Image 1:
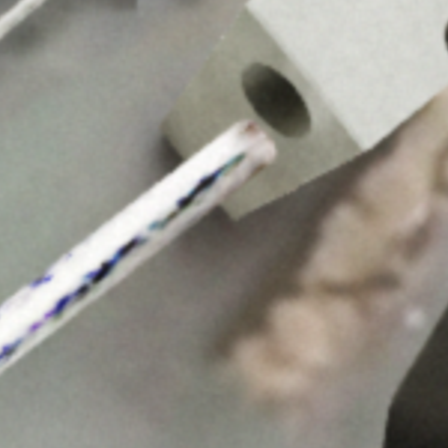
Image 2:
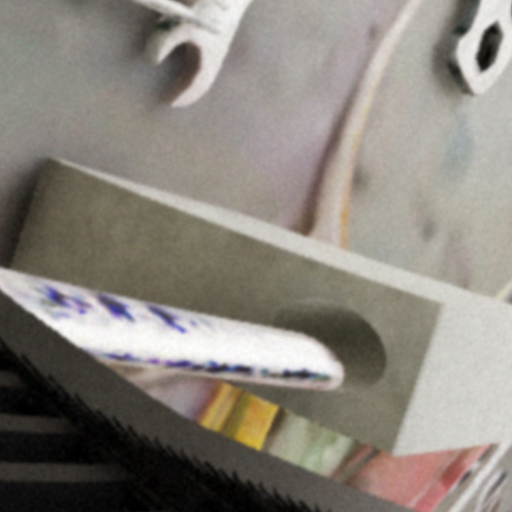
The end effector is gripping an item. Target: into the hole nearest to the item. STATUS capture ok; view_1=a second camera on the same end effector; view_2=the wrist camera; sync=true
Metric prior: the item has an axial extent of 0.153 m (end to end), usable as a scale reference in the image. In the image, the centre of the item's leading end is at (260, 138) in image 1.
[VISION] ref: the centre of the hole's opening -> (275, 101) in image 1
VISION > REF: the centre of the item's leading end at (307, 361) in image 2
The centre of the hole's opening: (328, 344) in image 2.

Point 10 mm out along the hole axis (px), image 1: (213, 149)
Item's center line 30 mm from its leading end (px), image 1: (65, 288)
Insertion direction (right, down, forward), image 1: [0.78, -0.63, -0.02]
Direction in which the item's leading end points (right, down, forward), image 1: [0.79, -0.61, -0.12]
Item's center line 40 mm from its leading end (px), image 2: (87, 322)
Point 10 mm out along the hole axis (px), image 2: (290, 340)
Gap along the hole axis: 4.7 mm
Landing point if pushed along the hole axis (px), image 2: (325, 362)
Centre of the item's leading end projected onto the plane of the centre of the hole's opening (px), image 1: (288, 116)
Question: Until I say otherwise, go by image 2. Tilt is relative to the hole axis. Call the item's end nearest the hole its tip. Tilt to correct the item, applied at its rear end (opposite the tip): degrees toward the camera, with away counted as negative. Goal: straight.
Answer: 5°
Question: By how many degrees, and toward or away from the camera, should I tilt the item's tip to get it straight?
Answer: 5 degrees, away from the camera.
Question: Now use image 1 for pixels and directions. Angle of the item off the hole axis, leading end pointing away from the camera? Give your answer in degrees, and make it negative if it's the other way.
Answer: -6
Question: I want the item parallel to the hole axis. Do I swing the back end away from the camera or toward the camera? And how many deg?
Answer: Toward, 6 degrees
